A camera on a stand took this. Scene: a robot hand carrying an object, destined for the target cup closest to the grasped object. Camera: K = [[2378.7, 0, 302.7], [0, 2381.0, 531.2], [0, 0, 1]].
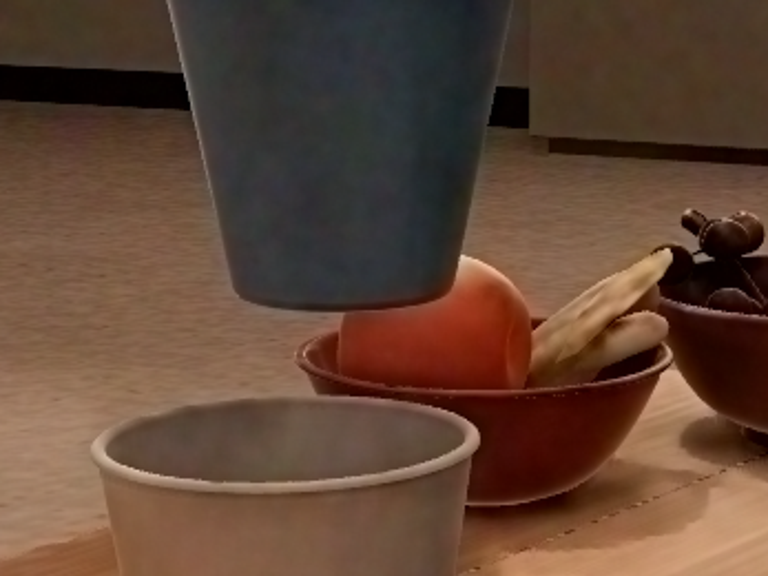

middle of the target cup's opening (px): [285, 438]
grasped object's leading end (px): [343, 295]
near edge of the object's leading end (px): [344, 314]
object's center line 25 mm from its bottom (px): [342, 188]
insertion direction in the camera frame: [0.02, 0.96, 0.28]
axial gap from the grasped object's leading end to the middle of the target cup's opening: 34 mm
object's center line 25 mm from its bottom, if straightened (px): [341, 188]
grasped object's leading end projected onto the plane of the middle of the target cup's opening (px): [345, 437]
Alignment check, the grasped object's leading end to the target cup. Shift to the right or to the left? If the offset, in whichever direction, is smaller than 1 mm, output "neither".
left
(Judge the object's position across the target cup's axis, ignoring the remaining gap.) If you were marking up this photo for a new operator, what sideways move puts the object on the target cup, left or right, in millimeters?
Left, 14 mm
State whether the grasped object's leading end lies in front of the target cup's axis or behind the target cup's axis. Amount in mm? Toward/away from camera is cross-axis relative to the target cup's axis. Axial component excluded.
1 mm in front
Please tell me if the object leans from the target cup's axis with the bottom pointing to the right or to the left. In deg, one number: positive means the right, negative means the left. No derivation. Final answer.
0
